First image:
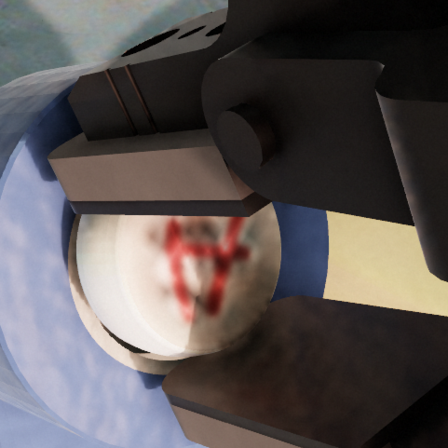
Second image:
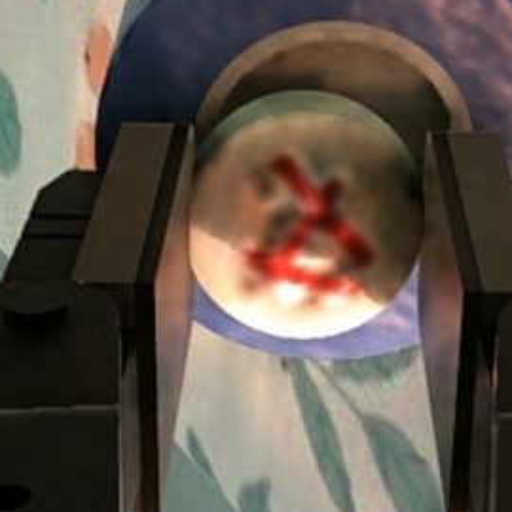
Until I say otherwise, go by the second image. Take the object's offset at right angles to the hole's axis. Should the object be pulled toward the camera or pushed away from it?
pulled

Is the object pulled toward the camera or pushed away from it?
pushed

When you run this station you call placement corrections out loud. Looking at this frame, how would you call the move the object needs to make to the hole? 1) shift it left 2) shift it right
2

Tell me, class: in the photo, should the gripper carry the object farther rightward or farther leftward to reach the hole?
It should carry it farther rightward.

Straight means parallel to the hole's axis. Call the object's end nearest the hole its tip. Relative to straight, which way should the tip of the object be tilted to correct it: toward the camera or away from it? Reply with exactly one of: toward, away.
toward
